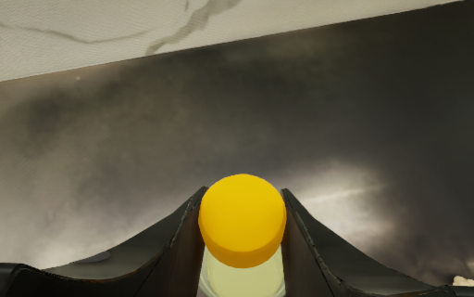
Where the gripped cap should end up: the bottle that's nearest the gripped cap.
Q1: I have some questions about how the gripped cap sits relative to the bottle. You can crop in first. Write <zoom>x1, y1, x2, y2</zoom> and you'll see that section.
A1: <zoom>140, 117, 320, 297</zoom>
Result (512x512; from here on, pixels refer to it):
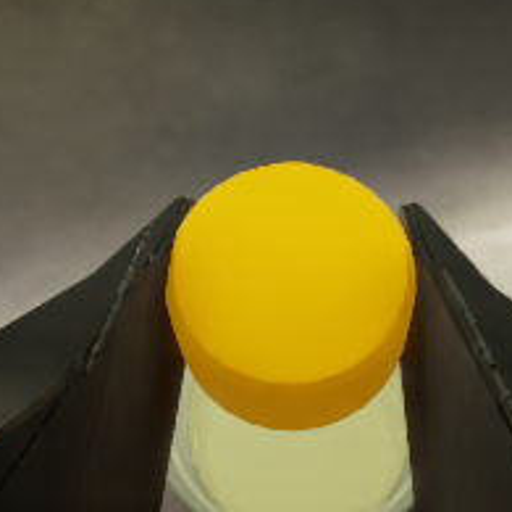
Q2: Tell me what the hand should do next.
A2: Swing the gripped cap's rear end 6 degrees closer to the camera, pivoting on its bottom. Move the gripped cap 0.0166 m farther from the camera. Then slide it straight on.
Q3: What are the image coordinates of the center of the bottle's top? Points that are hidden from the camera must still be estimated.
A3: (293, 235)
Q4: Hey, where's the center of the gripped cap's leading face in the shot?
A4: (291, 313)
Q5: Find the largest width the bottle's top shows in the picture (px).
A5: 165 px
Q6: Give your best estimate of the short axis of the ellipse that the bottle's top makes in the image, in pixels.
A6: 155 px
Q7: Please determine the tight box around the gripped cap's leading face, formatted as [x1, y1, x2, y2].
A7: [176, 210, 406, 432]
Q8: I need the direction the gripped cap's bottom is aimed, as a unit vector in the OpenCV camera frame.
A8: [0.03, 0.58, 0.82]
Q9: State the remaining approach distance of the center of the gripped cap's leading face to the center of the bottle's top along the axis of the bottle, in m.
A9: 0.0143 m
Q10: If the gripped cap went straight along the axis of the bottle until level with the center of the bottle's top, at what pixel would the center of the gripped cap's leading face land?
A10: (292, 337)
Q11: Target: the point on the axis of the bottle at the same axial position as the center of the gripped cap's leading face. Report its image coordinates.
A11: (293, 203)
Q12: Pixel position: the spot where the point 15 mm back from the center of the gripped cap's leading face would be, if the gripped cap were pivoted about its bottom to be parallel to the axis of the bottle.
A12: (290, 281)
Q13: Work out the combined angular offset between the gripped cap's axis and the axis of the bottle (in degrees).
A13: 6 degrees
